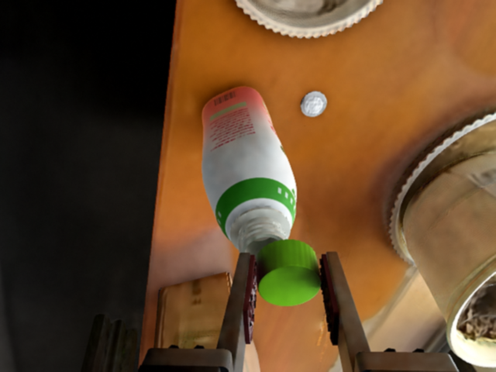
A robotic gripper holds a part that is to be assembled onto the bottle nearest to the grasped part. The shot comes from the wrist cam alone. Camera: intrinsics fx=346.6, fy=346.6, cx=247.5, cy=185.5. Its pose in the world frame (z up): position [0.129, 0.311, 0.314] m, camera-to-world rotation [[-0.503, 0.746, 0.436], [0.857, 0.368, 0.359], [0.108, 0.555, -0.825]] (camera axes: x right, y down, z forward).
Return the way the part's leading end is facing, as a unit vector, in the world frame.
[-0.06, 0.04, -1.00]

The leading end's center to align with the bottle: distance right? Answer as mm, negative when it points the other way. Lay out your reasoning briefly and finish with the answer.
Leading end at (285, 261), bottle at (264, 251)
Gap along the axis ≈ 8.2 mm
Pushed straight on, it lands at (282, 249)
Its miss has a component of 17.9 px right
Scale that way ≈ 1.89 px/mm
Offset = 17.9 / 1.89 = 9.5 mm
Answer: -9.5

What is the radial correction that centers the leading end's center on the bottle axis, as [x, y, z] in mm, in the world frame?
[5.1, -8.2, 0.0]

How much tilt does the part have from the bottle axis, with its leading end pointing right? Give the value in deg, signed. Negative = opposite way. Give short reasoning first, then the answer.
Leading end at (285, 261)
10 mm back along its center line: (287, 276)
If it were straight, that would be at (289, 276)
The difference has a component of 1.5 px left
At about 2.06 px/mm, that's 1.5 / 2.06 = 0.7 mm
Its back end leans asin(0.7 / 10) = 4° that way, so its leading end points right
Answer: 4

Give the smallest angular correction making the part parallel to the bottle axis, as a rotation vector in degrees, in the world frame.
[-3, -4, 0]

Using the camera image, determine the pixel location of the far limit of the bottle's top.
(268, 267)

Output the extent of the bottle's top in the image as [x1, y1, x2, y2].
[241, 233, 287, 268]

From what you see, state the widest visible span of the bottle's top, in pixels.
47 px

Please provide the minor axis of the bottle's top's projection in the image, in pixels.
33 px

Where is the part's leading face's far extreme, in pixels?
(289, 280)

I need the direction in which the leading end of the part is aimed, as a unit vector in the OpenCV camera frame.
[-0.04, -0.58, 0.81]

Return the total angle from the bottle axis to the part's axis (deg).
4°

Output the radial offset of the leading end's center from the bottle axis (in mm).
9.6 mm
